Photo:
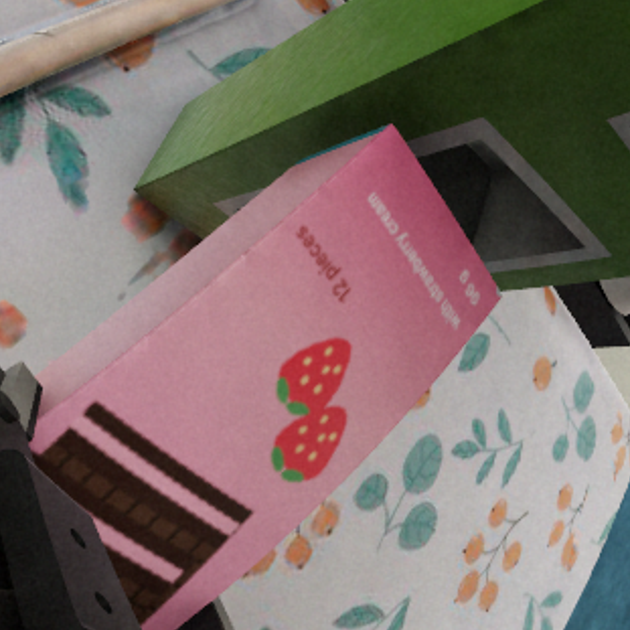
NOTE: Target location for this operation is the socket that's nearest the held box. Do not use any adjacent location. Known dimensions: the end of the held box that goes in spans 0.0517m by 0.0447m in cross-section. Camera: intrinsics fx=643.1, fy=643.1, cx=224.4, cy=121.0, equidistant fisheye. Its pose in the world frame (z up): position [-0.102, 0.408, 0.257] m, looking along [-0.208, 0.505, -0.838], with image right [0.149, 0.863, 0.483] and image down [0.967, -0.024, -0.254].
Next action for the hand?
Tilt the held box's back end 20 degrees to the right and 9 degrees further from the camera, pivoting on its leading end. Turn it 5 degrees clockwise, as seen from its back end. Move the held box 19 mm to the right and 10 mm further from the camera. Then guide it straight in.

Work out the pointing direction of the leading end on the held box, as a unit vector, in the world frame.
[-0.49, 0.87, 0.11]

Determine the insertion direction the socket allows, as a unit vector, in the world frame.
[-0.77, 0.64, 0.00]

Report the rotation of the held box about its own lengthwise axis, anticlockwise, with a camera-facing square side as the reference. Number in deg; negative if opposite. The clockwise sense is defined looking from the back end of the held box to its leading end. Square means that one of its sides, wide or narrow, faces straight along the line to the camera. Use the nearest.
-20

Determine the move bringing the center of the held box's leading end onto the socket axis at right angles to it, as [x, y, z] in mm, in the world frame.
[13.2, 16.0, 4.8]

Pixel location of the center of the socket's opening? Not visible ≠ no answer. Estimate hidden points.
(473, 211)

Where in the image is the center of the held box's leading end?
(397, 221)

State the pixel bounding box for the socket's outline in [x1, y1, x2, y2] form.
[358, 137, 585, 265]

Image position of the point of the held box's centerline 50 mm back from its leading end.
(260, 352)

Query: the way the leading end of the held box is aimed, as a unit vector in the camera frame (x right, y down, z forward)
[0.73, -0.52, 0.44]

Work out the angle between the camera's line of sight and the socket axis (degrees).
60 degrees

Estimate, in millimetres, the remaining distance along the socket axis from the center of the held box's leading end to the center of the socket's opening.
16 mm

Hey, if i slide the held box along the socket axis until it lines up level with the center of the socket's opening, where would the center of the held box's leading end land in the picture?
(415, 173)

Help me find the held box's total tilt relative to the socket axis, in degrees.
22 degrees
